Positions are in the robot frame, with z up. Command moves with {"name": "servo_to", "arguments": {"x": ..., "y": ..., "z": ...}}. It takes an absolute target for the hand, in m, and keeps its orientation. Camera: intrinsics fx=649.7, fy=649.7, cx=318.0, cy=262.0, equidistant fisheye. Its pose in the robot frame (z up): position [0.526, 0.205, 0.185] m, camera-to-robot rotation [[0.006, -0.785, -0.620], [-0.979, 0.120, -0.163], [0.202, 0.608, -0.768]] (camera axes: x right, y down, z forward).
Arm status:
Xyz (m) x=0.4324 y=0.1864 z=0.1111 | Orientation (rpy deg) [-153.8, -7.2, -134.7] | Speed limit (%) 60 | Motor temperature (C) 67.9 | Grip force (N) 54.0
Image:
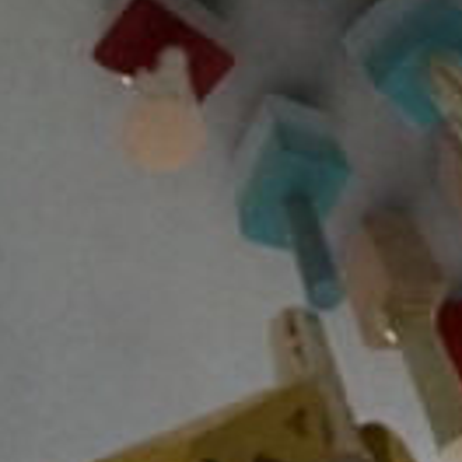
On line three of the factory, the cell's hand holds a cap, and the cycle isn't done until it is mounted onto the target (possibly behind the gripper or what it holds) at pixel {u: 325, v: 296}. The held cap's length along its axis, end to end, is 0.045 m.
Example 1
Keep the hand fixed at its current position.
{"name": "servo_to", "arguments": {"x": 0.4324, "y": 0.1864, "z": 0.1111}}
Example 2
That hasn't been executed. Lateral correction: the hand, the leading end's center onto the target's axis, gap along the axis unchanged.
{"name": "servo_to", "arguments": {"x": 0.4361, "y": 0.1782, "z": 0.1111}}
